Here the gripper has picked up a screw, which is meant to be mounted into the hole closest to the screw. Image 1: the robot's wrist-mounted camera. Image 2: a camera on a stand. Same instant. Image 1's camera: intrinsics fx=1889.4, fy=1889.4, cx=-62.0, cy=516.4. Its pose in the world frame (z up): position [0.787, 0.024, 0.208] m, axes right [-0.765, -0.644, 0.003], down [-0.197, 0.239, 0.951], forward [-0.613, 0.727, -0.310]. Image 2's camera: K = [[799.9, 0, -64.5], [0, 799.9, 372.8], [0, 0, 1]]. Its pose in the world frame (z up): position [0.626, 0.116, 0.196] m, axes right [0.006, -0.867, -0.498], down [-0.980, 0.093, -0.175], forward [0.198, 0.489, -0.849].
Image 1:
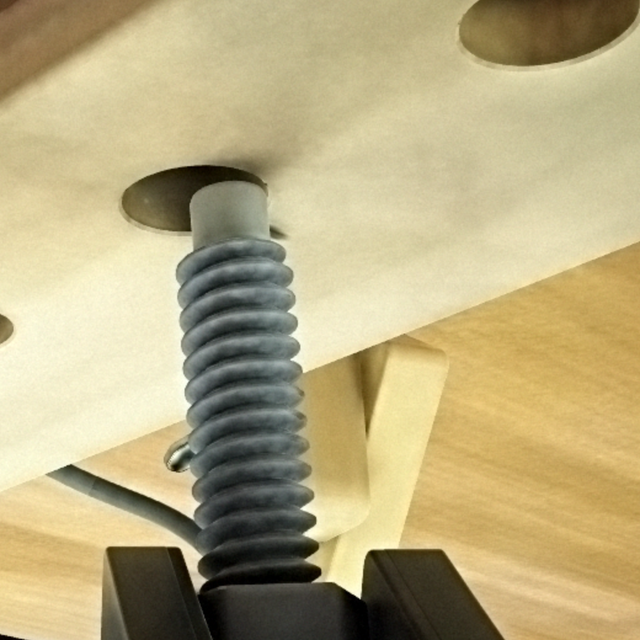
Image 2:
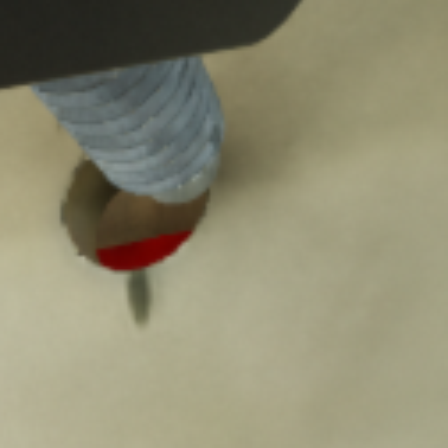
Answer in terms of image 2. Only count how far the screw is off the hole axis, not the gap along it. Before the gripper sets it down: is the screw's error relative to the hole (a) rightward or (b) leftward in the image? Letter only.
a

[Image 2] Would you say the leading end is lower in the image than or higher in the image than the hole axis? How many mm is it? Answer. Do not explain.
higher, 1.3 mm

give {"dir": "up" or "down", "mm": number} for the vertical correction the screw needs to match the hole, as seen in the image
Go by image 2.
{"dir": "down", "mm": 1.3}

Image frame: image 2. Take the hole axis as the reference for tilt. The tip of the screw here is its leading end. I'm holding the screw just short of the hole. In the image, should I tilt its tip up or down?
Down

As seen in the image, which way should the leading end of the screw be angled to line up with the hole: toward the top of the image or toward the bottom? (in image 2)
bottom
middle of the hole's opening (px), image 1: (194, 201)
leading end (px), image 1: (227, 195)
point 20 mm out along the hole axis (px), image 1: (204, 389)
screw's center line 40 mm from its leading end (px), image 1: (261, 597)
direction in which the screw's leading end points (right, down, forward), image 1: [-0.03, -0.95, 0.30]
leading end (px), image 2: (180, 169)
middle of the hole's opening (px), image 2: (131, 200)
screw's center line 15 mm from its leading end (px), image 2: (136, 100)
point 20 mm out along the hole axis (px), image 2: (58, 109)
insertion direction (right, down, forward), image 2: [0.50, 0.17, 0.85]
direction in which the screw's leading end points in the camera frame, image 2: [0.49, 0.14, 0.86]
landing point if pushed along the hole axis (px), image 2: (185, 176)
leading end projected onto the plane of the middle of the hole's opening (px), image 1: (226, 177)

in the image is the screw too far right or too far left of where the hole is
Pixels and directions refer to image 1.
too far right

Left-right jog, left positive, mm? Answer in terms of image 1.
3.2 mm
